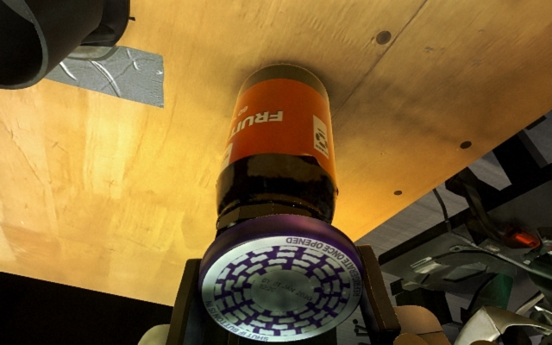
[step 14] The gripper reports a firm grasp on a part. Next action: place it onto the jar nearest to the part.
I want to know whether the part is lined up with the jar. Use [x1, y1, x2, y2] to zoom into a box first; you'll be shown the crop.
[180, 85, 440, 345]
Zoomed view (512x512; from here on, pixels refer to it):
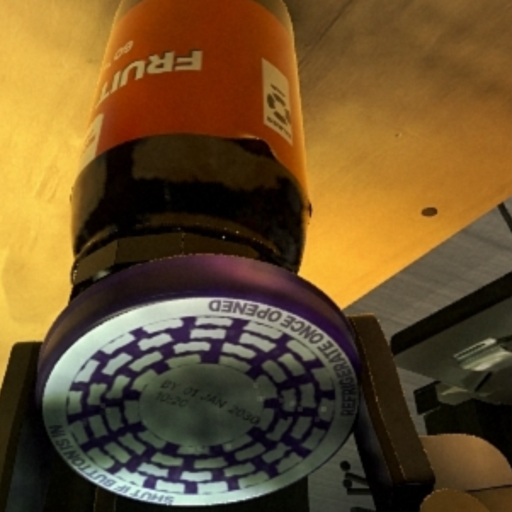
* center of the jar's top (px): x=181, y=322
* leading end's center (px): x=199, y=377
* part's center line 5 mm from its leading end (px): x=200, y=397
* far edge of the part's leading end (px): x=195, y=472
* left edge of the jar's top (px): x=66, y=314
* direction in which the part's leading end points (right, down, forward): [-0.03, -0.51, 0.86]
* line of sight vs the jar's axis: 63°
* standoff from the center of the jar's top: 22.2 mm
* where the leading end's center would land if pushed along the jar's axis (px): x=204, y=285
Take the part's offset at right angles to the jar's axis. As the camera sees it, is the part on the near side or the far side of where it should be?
the near side
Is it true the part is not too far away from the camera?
Yes
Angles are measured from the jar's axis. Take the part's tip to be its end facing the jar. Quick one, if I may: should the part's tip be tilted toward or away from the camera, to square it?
Toward
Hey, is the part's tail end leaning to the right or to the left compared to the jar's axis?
right
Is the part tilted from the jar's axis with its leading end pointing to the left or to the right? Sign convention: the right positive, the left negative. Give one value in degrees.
-5
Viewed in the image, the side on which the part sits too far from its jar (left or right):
Right
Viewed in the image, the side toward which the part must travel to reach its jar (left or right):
Left
